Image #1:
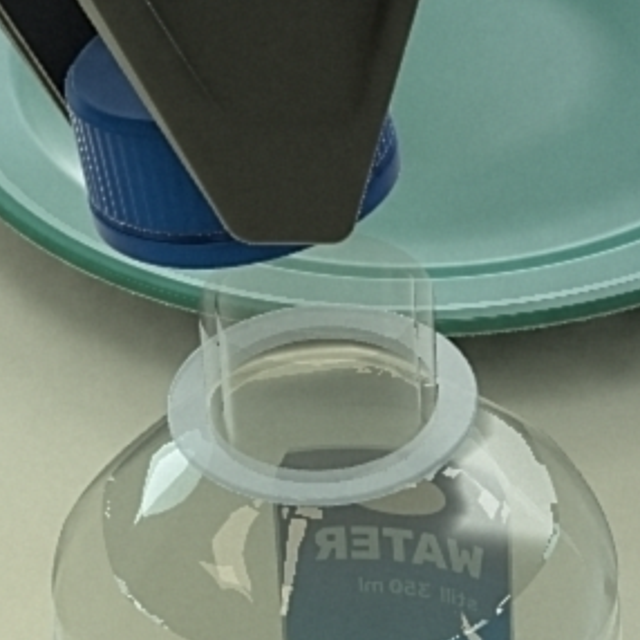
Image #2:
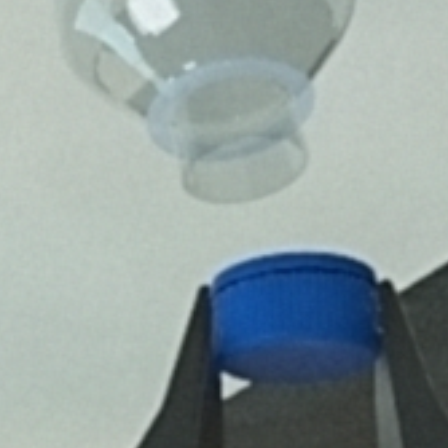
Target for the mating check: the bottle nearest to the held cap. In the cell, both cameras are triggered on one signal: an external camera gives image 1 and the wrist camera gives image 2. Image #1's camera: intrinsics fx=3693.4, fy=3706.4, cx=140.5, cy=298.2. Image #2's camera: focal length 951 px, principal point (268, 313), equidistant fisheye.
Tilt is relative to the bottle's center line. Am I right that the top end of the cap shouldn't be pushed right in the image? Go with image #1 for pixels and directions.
No

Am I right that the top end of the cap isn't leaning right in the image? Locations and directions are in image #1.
Yes

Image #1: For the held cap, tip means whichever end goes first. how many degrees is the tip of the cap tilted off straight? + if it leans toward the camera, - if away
+7°

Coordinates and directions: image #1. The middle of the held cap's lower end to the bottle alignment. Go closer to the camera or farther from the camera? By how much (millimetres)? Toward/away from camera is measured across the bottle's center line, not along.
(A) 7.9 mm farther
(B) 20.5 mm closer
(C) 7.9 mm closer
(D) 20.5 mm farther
A

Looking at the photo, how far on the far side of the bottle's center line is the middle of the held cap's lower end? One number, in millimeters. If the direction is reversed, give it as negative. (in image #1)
-7.9
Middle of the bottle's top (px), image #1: (315, 300)
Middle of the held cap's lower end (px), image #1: (246, 188)
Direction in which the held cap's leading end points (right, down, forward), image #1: [0.21, 0.85, 0.49]
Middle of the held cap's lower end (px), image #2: (293, 283)
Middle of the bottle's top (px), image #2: (245, 169)
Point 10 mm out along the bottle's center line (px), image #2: (257, 217)
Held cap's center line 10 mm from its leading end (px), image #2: (297, 336)
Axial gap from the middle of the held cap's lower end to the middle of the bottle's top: 19.9 mm
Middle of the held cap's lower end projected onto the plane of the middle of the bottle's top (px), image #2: (270, 189)
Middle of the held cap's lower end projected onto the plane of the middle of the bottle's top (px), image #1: (259, 352)

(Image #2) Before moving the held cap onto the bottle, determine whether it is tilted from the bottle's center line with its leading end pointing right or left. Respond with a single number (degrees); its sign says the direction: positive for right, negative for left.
10

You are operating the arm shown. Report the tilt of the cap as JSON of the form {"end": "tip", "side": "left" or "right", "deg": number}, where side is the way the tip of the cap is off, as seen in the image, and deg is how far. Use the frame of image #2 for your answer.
{"end": "tip", "side": "right", "deg": 10}

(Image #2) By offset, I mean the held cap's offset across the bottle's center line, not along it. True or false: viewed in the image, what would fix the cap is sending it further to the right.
False

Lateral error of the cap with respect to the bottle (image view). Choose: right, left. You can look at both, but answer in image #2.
Right
